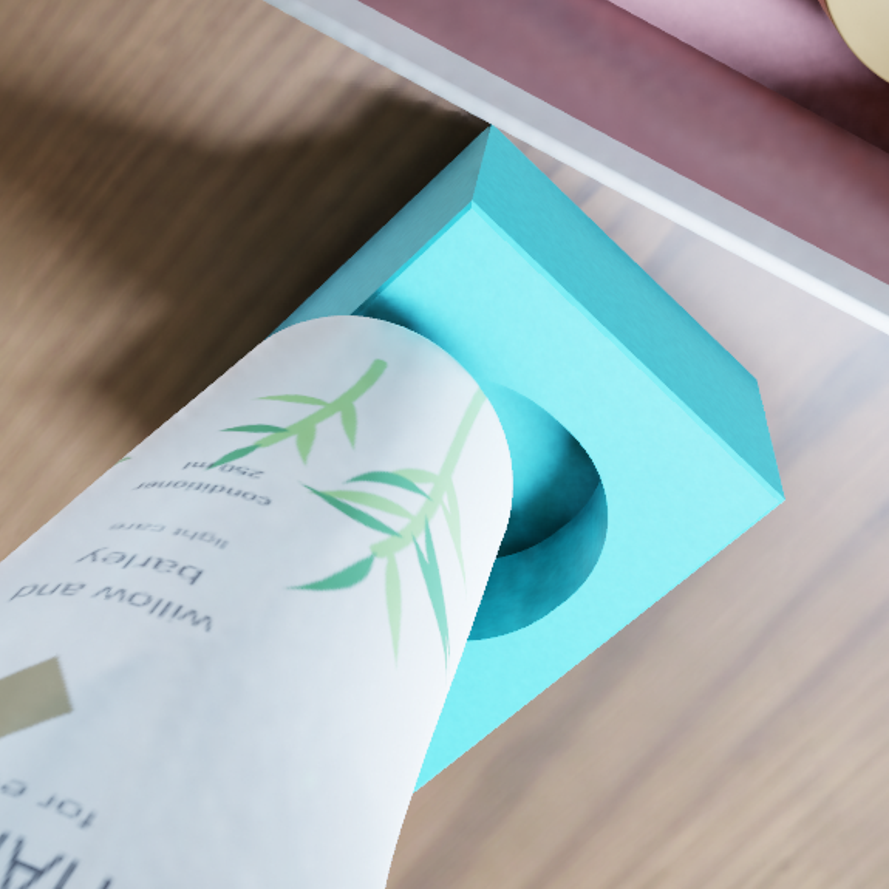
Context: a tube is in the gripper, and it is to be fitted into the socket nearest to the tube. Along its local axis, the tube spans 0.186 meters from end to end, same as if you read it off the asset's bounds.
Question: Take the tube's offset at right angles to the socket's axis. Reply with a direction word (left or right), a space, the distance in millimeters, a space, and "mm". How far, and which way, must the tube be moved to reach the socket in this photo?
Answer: right 15.0 mm

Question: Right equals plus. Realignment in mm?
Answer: 15.0 mm

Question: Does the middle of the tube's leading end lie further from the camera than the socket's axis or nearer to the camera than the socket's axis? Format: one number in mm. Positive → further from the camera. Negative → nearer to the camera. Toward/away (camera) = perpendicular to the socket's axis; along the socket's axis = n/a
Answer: -10.5

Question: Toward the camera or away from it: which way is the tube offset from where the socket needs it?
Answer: Toward

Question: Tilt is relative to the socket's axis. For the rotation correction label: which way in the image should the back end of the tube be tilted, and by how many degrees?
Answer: Right, 10.0°

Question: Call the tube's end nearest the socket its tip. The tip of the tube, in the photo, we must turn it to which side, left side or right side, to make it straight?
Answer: left

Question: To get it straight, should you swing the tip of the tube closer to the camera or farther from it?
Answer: closer

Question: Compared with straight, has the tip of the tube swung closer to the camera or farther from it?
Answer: farther

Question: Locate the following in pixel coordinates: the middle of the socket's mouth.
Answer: (446, 511)

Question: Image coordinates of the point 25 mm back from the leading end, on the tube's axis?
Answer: (305, 535)

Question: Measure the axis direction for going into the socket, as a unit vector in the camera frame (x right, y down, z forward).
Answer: [0.10, -0.27, 0.96]

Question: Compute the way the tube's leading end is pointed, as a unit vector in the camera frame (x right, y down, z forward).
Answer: [0.25, -0.15, 0.96]

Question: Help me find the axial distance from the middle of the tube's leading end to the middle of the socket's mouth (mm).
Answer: 9.5

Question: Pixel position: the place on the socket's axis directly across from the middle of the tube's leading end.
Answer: (440, 544)

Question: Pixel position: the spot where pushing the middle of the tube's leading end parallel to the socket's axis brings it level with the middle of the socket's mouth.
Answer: (371, 433)

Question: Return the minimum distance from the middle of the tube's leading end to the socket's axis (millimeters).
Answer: 18.3
